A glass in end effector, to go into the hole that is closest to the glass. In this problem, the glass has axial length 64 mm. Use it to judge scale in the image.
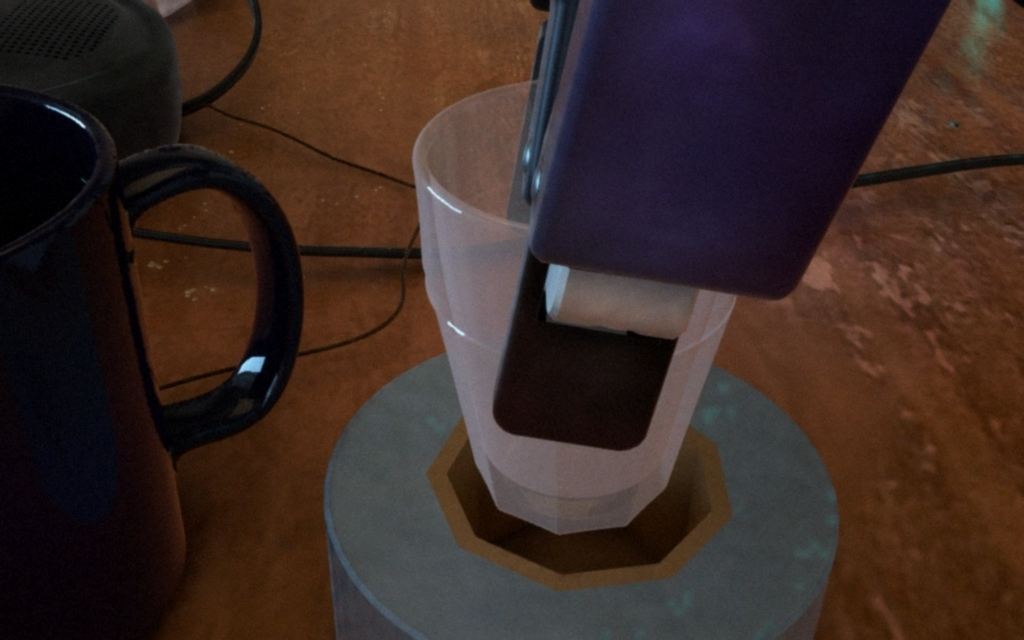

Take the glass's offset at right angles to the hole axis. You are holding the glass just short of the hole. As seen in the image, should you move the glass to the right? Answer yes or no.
Yes
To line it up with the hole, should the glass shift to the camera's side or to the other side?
the other side
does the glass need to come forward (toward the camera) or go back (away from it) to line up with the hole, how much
back, 1 mm
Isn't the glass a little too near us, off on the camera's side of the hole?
Yes
